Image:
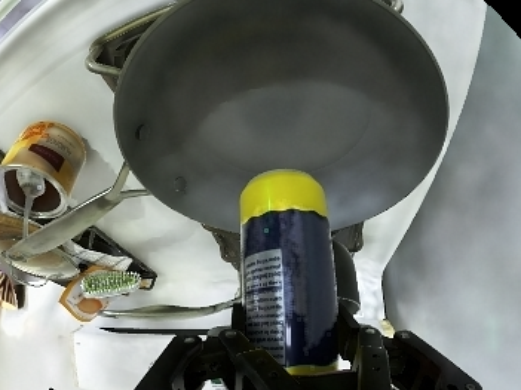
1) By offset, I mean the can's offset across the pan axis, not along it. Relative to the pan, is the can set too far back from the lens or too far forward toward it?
Too far back from the lens, 28 mm.

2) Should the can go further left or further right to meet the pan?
right

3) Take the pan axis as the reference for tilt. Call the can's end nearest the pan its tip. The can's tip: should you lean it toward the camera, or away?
away
